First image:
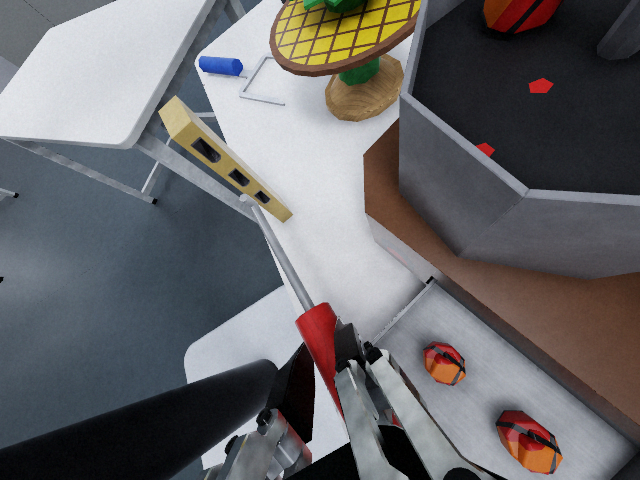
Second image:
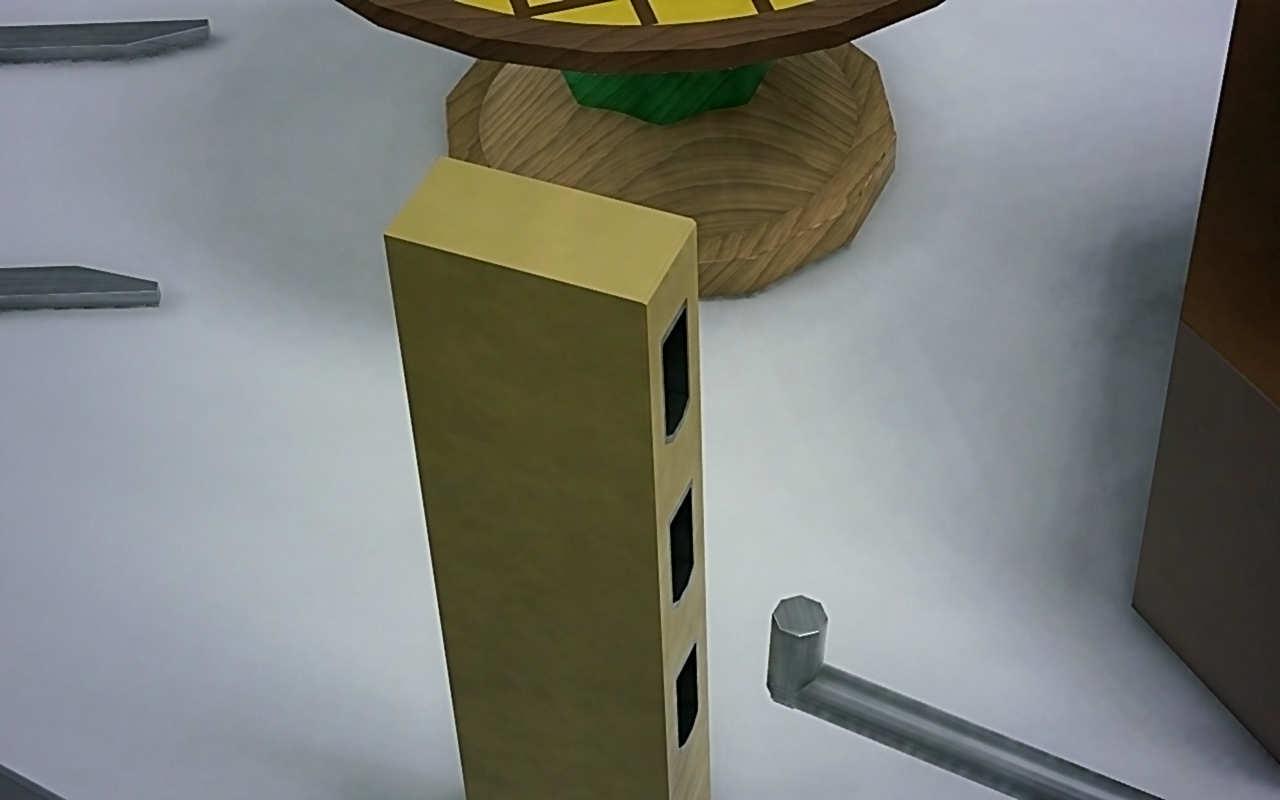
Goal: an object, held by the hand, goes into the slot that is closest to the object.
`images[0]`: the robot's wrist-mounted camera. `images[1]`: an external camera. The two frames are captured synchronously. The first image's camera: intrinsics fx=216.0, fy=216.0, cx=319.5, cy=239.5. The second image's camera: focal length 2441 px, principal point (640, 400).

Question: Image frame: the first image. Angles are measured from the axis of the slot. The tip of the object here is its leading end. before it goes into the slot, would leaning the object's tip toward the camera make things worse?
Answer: yes
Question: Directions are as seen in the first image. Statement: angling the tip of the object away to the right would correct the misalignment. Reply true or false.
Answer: false
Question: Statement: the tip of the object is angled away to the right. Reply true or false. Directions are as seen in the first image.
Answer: true
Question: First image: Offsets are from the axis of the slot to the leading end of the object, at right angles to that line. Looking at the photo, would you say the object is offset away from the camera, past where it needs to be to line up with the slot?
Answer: Yes
